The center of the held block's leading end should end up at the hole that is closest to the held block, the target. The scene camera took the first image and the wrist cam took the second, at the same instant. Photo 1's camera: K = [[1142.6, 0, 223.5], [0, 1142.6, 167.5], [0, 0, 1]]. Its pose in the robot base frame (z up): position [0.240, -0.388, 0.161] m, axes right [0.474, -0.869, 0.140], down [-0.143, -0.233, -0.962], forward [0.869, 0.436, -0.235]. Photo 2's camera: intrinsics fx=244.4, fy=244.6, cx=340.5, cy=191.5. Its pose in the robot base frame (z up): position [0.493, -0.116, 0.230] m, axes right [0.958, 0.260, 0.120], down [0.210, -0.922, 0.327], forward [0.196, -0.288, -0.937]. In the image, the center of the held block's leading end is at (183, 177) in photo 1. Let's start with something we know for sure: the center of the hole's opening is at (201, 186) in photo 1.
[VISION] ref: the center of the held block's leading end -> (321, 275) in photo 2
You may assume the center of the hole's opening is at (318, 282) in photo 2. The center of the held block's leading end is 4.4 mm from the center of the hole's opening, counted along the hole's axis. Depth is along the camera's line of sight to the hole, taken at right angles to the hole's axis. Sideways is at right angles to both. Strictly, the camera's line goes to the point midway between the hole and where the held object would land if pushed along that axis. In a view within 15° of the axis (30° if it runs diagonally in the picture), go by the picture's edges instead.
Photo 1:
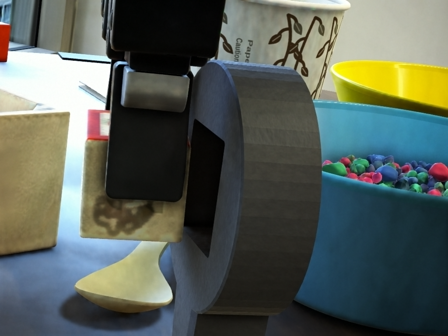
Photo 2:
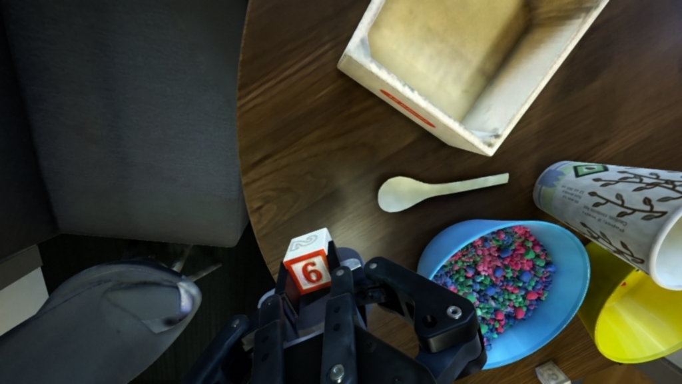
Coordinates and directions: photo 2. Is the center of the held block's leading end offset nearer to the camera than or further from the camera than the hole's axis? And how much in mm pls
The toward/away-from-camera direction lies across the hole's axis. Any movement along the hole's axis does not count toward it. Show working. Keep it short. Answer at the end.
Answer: Photo 2: leading end at (321, 275), hole at (318, 282)
Photo 1: leading end at (183, 177), hole at (201, 186)
Let g be the gap along the axis, d the offset away from photo 2's camera, and s the offset to the right in photo 2
s ≈ 4.5 mm
In photo 2 it looks 2.2 mm out along the axis: 0.83 g + 0.55 d - 0.01 s = 2.2
In photo 1 it looks -2.2 mm across the axis (down is positive): 1.0 d + 0.09 s = -2.2
Solving: g = 4.4 mm, d = -2.6 mm
Answer: nearer, 2.6 mm

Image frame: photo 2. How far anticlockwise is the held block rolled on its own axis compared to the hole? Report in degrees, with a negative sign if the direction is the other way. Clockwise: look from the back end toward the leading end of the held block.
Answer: -7

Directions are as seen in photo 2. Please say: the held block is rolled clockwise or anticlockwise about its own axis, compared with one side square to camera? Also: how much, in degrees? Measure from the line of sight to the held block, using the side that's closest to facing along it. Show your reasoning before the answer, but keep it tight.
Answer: Across its leading end, its midline runs from (303, 281) to (340, 269)
Square to the camera, that would run from (303, 285) to (339, 266)
So it's rolled about 20° clockwise
Answer: clockwise, 20°

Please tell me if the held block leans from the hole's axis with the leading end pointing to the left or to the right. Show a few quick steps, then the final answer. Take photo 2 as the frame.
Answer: Leading end at (321, 275)
20 mm back along its center line: (311, 253)
If it were straight, that would be at (307, 256)
The difference has a component of 4.9 px to the right
At about 1.43 px/mm, that's 4.9 / 1.43 = 3.4 mm
Its back end leans asin(3.4 / 20) = 10° that way, so its leading end points to the left
Answer: left

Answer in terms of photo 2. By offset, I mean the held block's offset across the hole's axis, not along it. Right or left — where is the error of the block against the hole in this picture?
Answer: Right

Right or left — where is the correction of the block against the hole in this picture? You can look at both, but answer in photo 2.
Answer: Left
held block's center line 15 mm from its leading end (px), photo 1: (132, 174)
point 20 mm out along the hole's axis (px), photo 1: (134, 181)
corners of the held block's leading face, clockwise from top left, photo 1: (183, 112), (191, 146), (182, 245), (175, 205)
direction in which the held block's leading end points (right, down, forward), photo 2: [0.35, 0.89, 0.30]
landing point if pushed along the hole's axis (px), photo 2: (324, 279)
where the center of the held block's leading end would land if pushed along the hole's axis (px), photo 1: (197, 178)
